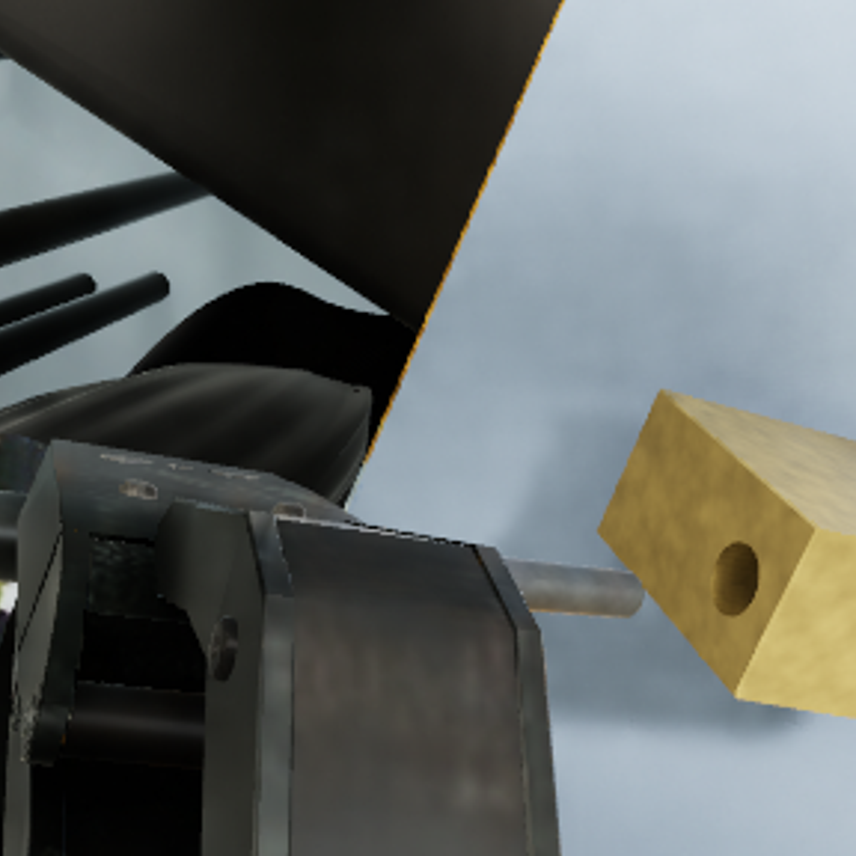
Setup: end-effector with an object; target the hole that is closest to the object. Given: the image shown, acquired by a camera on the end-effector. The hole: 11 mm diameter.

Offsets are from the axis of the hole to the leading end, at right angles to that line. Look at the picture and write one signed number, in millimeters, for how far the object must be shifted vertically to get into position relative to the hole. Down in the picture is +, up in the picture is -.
-5.1 mm

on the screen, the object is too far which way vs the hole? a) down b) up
a

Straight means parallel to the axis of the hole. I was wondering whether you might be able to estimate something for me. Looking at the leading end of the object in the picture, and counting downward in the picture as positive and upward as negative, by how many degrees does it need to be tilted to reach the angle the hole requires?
+5°

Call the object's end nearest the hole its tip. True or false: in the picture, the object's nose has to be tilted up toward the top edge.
False
